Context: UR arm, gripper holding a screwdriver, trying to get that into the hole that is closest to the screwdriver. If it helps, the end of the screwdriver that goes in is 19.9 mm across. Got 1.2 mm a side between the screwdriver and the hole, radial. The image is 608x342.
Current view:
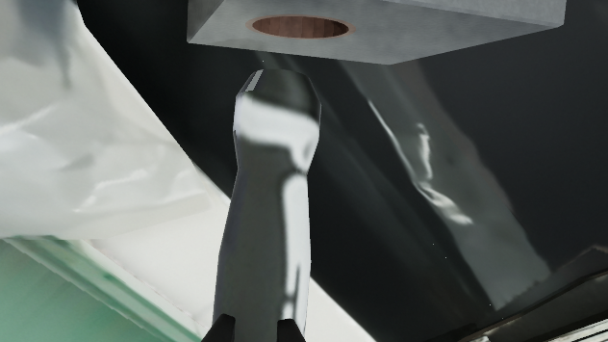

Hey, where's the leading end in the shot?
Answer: (280, 78)
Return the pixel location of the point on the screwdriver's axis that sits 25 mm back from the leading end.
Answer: (271, 184)
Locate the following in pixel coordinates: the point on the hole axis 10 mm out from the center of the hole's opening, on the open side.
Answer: (297, 72)
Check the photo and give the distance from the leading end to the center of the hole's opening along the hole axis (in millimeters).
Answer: 11.7
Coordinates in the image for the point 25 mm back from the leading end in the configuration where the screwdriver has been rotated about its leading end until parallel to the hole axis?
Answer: (274, 184)
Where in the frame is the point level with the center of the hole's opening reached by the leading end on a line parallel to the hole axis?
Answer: (283, 27)
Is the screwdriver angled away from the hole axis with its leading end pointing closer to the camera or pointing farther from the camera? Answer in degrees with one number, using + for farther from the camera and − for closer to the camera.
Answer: 10
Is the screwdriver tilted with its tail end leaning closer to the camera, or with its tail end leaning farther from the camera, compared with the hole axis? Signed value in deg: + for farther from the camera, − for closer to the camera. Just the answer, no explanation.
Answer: -10
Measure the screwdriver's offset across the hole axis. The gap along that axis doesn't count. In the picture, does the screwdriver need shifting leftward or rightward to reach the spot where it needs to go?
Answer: It needs shifting rightward.
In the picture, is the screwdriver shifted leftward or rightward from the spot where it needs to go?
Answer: It's shifted leftward.
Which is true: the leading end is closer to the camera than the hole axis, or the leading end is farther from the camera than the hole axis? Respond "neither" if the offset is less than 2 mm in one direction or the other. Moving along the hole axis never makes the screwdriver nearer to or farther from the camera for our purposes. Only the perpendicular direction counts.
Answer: neither
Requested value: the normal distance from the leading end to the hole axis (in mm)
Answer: 3.9
